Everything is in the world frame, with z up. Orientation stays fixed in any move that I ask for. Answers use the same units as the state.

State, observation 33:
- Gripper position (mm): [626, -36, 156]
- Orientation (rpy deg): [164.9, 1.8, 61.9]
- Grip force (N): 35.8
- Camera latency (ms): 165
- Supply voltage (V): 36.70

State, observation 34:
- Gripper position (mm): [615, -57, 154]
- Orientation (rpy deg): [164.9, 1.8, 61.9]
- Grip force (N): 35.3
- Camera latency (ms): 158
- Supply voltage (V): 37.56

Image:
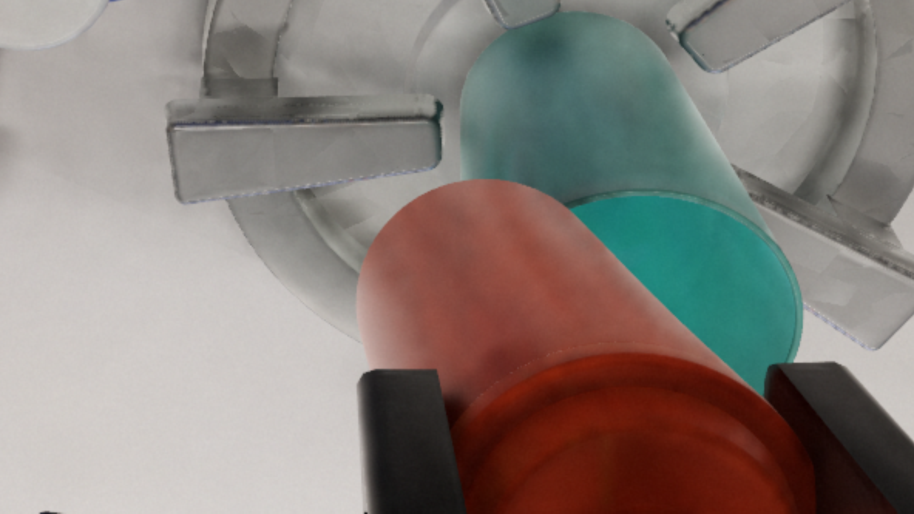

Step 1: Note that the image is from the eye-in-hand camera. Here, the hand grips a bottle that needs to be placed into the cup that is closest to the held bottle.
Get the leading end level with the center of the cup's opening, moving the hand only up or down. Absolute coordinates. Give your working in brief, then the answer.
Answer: Now at [615, -57, 154]
Move by [0, 0, -9]
x: 615 + 0 = 615
y: -57 + 0 = -57
z: 154 - 9 = 145
So: [615, -57, 145]
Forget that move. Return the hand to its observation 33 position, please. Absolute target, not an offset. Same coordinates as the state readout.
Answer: [626, -36, 156]
